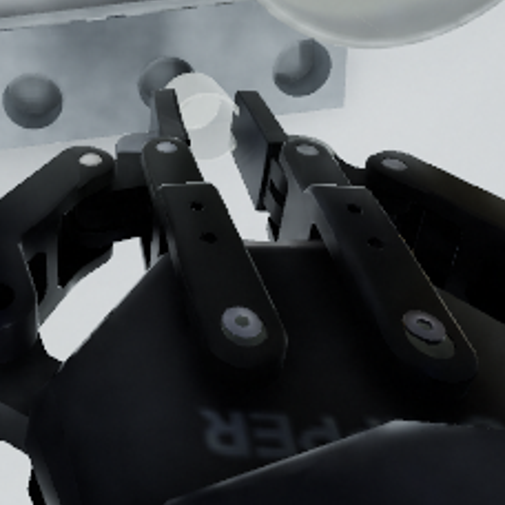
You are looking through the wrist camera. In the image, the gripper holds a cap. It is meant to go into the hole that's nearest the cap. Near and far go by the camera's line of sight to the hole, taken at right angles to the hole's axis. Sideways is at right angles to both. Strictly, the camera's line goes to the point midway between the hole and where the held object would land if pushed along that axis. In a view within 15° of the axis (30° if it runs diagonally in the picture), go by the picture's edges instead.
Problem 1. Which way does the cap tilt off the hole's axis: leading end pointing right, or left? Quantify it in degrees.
0 degrees

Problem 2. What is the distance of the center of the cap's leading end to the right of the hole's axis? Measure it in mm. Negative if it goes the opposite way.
+5

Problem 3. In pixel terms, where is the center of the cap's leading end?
(191, 101)

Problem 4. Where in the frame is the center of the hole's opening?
(167, 85)

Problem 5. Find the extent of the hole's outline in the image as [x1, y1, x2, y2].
[138, 56, 197, 113]

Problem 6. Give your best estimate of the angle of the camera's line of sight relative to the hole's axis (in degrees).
21 degrees

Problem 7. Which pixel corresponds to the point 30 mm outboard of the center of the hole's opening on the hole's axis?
(179, 112)

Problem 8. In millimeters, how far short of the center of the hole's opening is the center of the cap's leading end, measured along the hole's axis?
Can't tell exactly from this far: roughly 11 to 33 mm. A closer look would help.

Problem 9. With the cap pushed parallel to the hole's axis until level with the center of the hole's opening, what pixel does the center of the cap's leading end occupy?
(179, 79)

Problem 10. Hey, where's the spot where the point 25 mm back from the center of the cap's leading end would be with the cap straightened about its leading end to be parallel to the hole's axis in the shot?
(206, 129)
